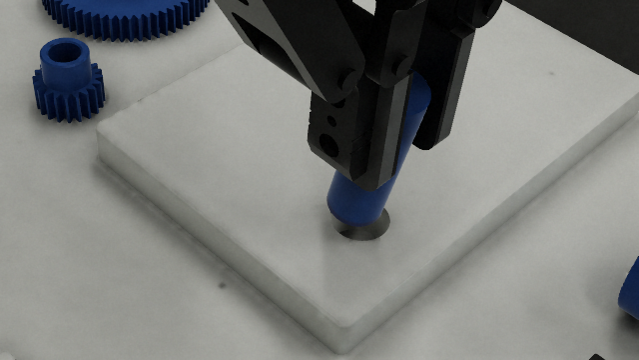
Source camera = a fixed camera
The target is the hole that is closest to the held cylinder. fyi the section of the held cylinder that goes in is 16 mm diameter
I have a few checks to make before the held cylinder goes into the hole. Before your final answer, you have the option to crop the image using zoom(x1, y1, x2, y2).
zoom(300, 130, 450, 280)
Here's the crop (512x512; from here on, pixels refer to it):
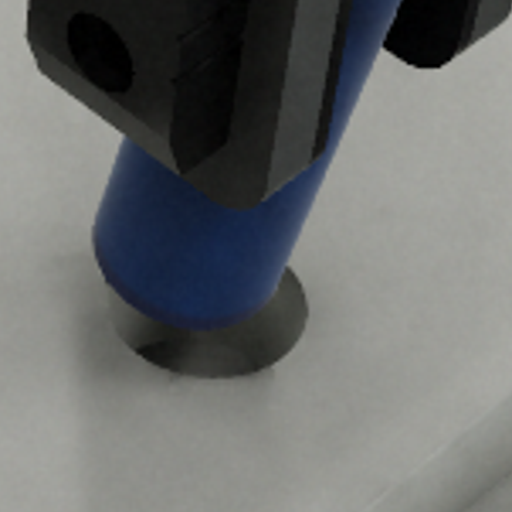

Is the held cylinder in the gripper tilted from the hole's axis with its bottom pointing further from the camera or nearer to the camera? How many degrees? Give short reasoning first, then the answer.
Bottom at [186, 250]
10 mm back along its center line: [214, 180]
If it were straight, that would be at [197, 163]
The difference has a component of 12.7 px nearer to the camera
At about 8.8 px/mm, that's 12.7 / 8.8 = 1.4 mm
Its top leans asin(1.4 / 10) = 8° that way, so its bottom points further from the camera
So: Further, 8°

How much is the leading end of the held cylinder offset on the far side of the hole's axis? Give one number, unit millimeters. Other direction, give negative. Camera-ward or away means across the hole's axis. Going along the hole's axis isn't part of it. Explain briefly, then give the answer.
Bottom at [186, 250], hole at [206, 301]
Gap along the axis ≈ 7.8 mm
Pushed straight in, it lands at [178, 316]
Its miss has a component of 18.1 px nearer to the camera
Scale that way ≈ 8.73 px/mm
Offset = 18.1 / 8.73 = 2.1 mm
So: -2.1
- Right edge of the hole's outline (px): [306, 314]
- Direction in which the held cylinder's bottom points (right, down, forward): [-0.20, 0.58, 0.79]
